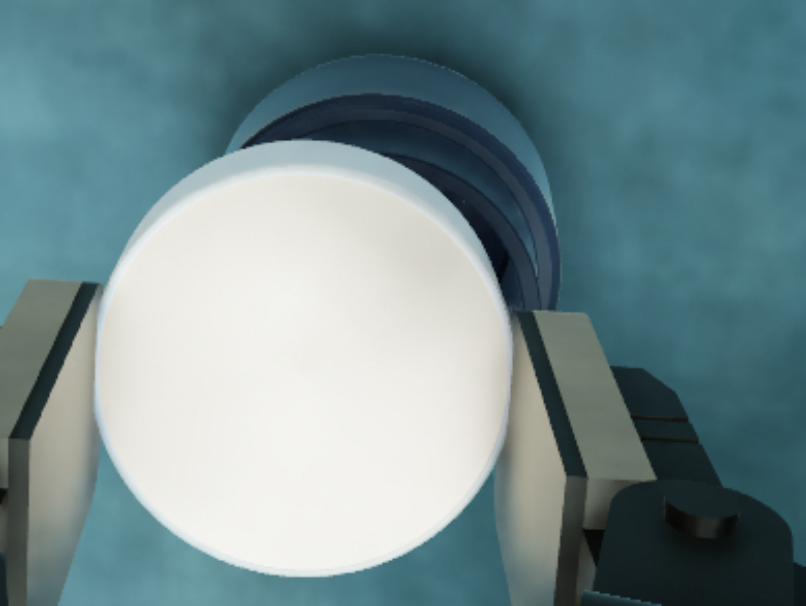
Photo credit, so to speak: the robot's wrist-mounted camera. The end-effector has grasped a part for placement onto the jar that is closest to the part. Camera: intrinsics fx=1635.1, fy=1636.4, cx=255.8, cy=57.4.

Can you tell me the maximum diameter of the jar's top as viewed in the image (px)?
341 px
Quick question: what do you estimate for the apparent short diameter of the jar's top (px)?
311 px
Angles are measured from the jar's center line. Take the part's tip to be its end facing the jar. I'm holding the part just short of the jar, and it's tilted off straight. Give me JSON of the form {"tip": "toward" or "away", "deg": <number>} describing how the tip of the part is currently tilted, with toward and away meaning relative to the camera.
{"tip": "away", "deg": 7.6}
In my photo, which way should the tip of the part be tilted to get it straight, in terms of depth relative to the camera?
Toward the camera
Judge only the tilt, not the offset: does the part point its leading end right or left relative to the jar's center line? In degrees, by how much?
left, 2.7 degrees
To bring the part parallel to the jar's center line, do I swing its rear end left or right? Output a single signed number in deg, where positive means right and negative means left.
-2.7
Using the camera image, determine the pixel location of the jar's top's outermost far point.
(344, 465)
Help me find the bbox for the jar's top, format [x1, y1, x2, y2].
[203, 151, 541, 466]
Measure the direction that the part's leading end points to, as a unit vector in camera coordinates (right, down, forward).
[0.05, -0.14, 0.99]
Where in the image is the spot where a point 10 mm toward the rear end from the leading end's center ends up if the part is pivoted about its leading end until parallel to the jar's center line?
(295, 380)
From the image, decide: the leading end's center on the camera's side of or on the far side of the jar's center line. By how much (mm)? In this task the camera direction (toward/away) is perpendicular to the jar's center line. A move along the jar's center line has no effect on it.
camera's side, 1 mm
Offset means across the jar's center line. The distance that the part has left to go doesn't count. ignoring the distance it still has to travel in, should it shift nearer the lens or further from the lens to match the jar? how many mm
further from the lens, 1 mm
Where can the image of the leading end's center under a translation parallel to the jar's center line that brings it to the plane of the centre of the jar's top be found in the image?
(312, 294)
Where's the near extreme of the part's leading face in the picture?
(333, 141)
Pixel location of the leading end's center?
(304, 336)
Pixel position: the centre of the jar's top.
(369, 313)
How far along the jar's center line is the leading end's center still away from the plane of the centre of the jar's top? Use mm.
11 mm
